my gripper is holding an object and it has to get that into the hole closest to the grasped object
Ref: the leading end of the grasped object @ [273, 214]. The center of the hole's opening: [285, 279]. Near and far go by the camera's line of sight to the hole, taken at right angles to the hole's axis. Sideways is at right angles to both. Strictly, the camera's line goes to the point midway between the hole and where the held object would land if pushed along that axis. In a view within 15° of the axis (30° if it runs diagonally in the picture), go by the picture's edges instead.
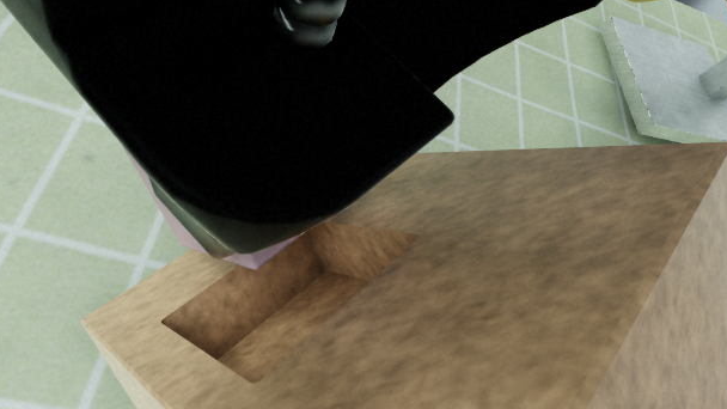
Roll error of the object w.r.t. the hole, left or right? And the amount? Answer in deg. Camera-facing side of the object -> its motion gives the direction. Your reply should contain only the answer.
1.4° right
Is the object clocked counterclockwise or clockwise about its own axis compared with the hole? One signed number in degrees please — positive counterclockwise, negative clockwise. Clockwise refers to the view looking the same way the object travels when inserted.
+1.4
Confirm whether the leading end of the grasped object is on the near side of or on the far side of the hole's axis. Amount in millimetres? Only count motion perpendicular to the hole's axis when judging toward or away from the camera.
24 mm to the far side
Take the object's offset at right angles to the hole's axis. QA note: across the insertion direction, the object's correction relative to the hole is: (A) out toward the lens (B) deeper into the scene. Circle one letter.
A
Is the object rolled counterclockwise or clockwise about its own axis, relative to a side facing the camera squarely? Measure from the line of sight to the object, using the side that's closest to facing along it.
counterclockwise
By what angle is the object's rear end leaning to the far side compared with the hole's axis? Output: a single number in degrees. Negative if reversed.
-3.3
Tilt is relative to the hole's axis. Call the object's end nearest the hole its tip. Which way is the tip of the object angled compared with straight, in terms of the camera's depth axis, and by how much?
Away from the camera, 3.3°
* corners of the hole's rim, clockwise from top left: [159, 321], [303, 219], [422, 235], [254, 385]
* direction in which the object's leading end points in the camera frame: [0.35, 0.88, 0.33]
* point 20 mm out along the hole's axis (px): [240, 188]
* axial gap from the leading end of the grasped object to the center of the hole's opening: 5 mm
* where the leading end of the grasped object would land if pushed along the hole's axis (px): [282, 232]
